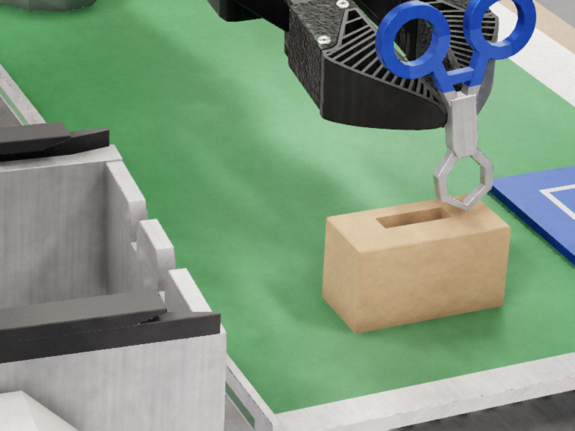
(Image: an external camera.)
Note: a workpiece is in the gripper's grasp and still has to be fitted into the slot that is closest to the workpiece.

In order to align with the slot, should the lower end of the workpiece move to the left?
yes

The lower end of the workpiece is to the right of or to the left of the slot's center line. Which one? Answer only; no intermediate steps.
right

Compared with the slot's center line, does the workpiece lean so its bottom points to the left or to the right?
right

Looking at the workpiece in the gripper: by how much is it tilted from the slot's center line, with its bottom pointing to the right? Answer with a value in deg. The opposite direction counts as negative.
7

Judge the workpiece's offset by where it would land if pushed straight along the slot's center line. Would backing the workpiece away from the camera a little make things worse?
Yes

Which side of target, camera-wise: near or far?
Far.

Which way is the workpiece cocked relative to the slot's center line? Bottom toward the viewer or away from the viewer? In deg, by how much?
toward, 2 degrees

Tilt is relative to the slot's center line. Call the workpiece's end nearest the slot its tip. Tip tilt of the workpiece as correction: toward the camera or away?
As correction, the tip should be tilted 2° away from the camera.
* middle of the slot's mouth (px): [413, 217]
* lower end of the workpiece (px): [464, 209]
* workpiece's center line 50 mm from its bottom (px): [459, 80]
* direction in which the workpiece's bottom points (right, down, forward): [0.08, 0.91, 0.41]
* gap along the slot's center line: 3.7 mm
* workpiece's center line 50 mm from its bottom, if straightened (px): [476, 82]
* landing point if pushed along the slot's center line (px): [464, 218]
